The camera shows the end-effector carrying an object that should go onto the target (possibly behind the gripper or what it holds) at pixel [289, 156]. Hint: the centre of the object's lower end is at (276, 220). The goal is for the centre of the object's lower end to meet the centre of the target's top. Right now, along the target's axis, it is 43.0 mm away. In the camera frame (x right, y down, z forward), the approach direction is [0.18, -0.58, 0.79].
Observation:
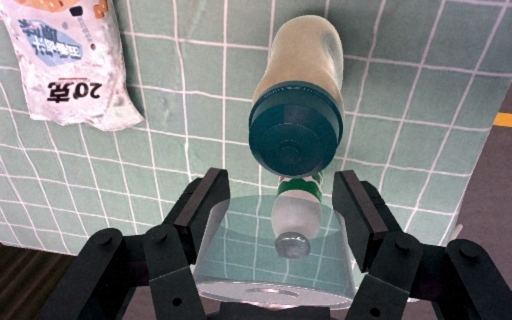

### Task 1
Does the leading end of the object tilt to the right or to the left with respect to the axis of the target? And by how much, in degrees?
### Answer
7° left
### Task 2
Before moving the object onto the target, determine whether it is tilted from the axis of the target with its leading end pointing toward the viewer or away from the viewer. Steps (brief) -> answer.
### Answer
If it were straight, the object would be seen about 46° from end-on
It's seen about 71° from end-on
Its tail end leans 71 - 46 = 25° away from the viewer, so its leading end points toward the viewer
=> Toward
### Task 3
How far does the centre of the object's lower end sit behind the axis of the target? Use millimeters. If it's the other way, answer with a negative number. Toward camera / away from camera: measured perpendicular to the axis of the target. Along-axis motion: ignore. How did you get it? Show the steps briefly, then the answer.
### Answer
Leading end at (276, 220), target at (289, 156)
Gap along the axis ≈ 43.0 mm
Pushed straight on, it lands at (289, 153)
Its miss has a component of 2.8 px toward the viewer
Scale that way ≈ 1.78 px/mm
Offset = 2.8 / 1.78 = 1.6 mm
=> -1.6
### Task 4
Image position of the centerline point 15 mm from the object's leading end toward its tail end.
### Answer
(273, 263)
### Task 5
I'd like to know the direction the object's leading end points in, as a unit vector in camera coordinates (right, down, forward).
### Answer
[0.09, -0.88, 0.47]
